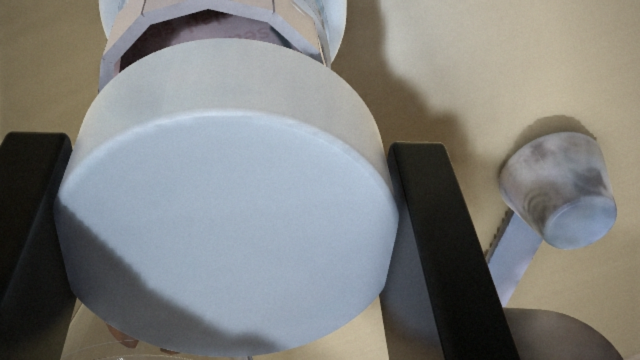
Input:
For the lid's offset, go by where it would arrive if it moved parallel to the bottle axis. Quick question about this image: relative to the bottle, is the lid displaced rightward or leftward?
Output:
It's displaced rightward.

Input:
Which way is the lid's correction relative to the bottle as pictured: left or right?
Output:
Left

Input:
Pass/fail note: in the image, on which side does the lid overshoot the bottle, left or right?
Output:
Right

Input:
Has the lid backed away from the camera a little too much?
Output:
Yes
